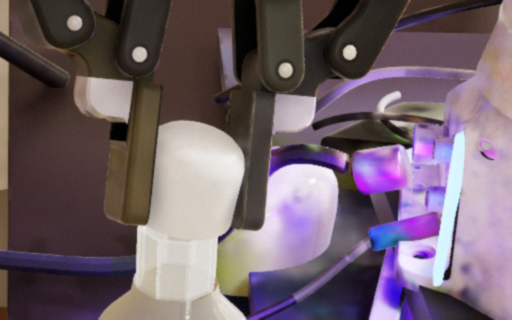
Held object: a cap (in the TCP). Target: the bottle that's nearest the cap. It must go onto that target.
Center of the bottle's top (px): [178, 224]
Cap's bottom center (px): [179, 212]
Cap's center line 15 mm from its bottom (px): [192, 165]
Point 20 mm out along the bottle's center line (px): [180, 159]
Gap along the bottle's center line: 5 mm
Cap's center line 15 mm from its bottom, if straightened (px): [181, 162]
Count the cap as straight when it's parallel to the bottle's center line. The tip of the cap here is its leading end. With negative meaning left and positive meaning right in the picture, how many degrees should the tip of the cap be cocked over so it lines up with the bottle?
10.8°
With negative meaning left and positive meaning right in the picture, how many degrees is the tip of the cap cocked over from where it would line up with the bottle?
-10.8°
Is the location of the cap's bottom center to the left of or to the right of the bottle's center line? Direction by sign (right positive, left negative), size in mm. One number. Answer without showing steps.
0
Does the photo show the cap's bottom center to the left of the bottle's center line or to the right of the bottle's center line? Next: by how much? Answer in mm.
0 mm
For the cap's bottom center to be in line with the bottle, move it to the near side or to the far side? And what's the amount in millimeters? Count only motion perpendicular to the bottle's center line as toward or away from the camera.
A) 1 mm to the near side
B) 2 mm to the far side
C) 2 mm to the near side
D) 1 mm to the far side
B
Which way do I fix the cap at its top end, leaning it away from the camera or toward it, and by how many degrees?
Away from the camera, 3.0°
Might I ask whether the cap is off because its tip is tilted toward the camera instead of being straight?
No
